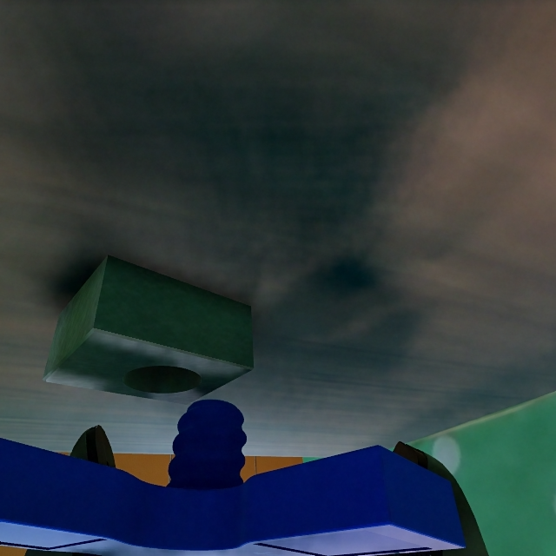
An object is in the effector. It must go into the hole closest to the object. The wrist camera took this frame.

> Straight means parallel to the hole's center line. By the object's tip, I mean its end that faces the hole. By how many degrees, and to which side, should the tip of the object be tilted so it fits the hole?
6° to the left

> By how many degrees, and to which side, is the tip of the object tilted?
6° to the right

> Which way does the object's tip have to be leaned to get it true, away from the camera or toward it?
Toward

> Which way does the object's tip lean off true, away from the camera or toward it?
Away

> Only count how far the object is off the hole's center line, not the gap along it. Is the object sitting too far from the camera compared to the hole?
Yes

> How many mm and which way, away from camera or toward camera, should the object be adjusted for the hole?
12 mm toward the camera.

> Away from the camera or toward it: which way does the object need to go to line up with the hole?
toward

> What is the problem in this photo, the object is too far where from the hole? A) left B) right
B

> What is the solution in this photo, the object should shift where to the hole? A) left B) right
A

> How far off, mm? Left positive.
-16 mm
